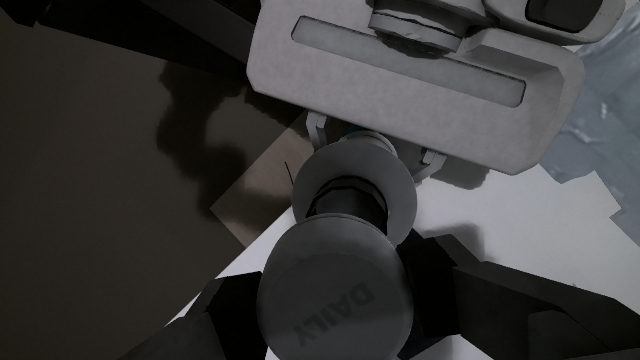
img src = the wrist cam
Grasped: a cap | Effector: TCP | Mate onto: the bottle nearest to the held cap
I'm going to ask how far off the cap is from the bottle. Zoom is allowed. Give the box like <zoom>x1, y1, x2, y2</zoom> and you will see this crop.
<zoom>250, 120, 480, 350</zoom>
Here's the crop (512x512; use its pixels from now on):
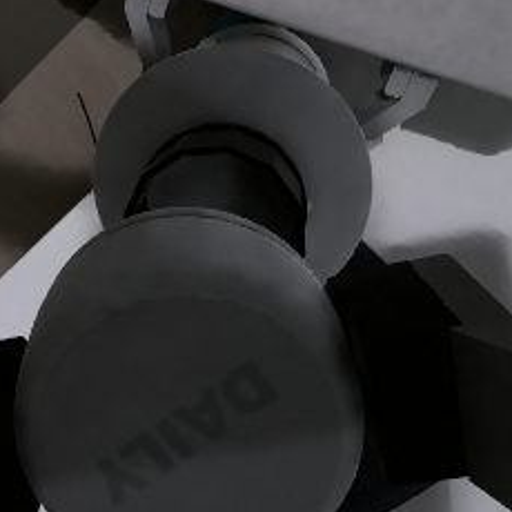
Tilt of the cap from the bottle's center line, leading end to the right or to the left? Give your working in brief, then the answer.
Leading end at [185, 348]
10 mm back along its center line: [186, 391]
If it were straight, that would be at [173, 393]
The difference has a component of 11.6 px to the right
At about 8.45 px/mm, that's 11.6 / 8.45 = 1.4 mm
Its tail end leans asin(1.4 / 10) = 8° that way, so its leading end points to the left
So: left
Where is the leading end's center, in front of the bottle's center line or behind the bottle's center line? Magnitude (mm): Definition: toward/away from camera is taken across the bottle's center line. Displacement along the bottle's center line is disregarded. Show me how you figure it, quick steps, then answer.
Leading end at [185, 348], bottle at [212, 234]
Gap along the axis ≈ 33.8 mm
Pushed straight on, it lands at [212, 250]
Its miss has a component of 15.6 px away from the viewer
Scale that way ≈ 4.96 px/mm
Offset = 15.6 / 4.96 = 3.1 mm
So: behind, 3.1 mm
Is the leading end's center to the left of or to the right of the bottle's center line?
right
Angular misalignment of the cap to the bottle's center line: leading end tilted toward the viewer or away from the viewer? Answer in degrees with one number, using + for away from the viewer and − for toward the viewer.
5
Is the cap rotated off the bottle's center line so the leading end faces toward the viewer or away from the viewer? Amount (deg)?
away, 5 degrees
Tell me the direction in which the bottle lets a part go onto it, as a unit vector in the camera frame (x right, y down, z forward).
[0.19, -0.21, 0.96]
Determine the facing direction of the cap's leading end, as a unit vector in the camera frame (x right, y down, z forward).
[0.04, -0.17, 0.98]
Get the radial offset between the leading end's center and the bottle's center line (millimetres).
3.3 mm
